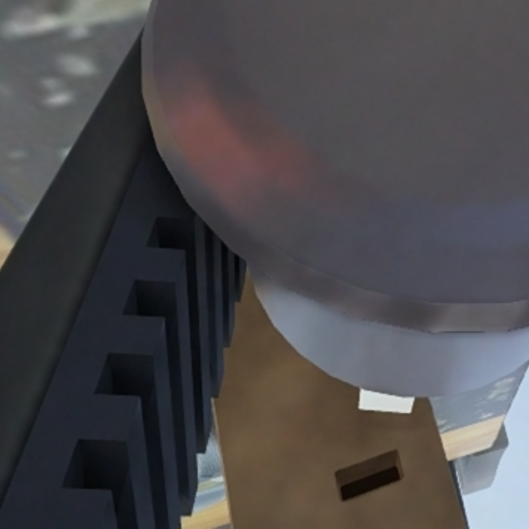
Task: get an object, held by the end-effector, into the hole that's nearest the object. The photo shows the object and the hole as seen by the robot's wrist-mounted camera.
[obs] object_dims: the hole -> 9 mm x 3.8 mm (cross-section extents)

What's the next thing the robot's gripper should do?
Tilt the object's tail end 3.0° to the left and 4.2° toward the bottom of the picture, pivoting on its leading end. Roll it 22.2° anticlockwise, as seen from its tail end. Move the object 1.7 mm to the left and 8.2 mm toward the bottom of the picture. Then guide it straight in.

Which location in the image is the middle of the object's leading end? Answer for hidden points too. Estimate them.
(385, 403)

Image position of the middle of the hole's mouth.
(369, 474)

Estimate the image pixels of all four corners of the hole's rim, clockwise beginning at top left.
(333, 471), (397, 448), (405, 477), (340, 502)

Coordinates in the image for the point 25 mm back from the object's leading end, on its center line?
(396, 345)

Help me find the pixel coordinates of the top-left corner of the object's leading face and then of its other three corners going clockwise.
(360, 393), (412, 398), (410, 413), (358, 409)

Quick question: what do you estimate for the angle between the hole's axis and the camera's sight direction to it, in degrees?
6.6°

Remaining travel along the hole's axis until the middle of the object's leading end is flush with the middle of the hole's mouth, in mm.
Hard to tell from nearly end-on: about 0 to 13 mm. A look from the side would settle it.

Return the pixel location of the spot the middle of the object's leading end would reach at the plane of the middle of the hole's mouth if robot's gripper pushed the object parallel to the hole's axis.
(385, 408)

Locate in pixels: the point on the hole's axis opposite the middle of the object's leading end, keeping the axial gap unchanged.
(368, 471)
